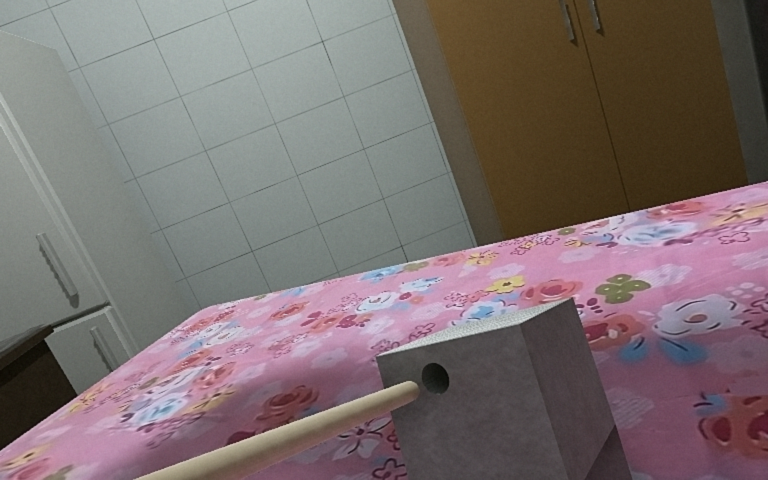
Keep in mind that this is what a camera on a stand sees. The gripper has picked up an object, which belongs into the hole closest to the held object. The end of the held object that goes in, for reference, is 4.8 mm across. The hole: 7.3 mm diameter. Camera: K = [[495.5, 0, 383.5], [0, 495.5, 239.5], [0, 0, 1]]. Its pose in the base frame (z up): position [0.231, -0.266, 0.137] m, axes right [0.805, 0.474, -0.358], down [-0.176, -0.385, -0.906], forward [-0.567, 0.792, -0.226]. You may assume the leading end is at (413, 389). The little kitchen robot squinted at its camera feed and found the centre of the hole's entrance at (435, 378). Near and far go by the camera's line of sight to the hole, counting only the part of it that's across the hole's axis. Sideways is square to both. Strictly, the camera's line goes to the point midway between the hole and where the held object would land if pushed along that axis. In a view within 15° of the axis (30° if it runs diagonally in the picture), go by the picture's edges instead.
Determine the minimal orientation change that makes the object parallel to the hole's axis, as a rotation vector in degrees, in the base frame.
[4, 0, 0]
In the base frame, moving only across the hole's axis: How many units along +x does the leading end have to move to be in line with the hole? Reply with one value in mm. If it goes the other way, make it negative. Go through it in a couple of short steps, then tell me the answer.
Move toward the bottom of the picture ≈ 0.2 mm, along [0.38, -0.33, -0.86]
Move to the far side ≈ -5.9 mm, along [-0.93, -0.14, -0.35]
x: 0.2 × 0.38 + -5.9 × -0.93 = 5.6 mm
Answer: +5.6
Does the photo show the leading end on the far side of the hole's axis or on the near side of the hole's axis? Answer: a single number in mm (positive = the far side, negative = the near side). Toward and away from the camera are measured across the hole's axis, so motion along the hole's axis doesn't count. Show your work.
Leading end at (413, 389), hole at (435, 378)
Gap along the axis ≈ 1.6 mm
Pushed straight in, it lands at (416, 387)
Its miss has a component of 20.5 px to the far side
Scale that way ≈ 3.5 px/mm
Offset = 20.5 / 3.5 = 5.9 mm
Answer: +5.9
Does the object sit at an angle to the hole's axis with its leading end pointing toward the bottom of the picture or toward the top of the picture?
down
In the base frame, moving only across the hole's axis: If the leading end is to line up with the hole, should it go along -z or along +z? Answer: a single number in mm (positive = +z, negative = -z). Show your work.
Move toward the bottom of the picture ≈ 0.2 mm, along [0.38, -0.33, -0.86]
Move to the far side ≈ -5.9 mm, along [-0.93, -0.14, -0.35]
z: 0.2 × -0.86 + -5.9 × -0.35 = 1.9 mm
Answer: +1.9
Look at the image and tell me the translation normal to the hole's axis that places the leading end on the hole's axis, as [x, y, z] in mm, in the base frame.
[5.5, 0.7, 1.9]
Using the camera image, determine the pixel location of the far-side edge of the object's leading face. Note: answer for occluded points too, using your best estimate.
(406, 393)
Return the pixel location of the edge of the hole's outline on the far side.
(423, 384)
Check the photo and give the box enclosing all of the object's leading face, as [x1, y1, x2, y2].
[405, 380, 421, 399]
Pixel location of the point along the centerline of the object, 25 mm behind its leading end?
(344, 417)
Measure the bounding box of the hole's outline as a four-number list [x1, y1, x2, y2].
[421, 362, 449, 394]
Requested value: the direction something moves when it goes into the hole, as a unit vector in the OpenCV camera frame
[0.57, -0.03, 0.82]
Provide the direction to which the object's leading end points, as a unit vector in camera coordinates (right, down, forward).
[0.59, 0.03, 0.81]
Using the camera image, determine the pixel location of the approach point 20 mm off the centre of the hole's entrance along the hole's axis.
(386, 405)
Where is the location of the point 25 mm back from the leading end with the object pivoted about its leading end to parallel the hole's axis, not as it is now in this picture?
(346, 425)
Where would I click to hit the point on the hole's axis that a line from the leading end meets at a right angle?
(431, 380)
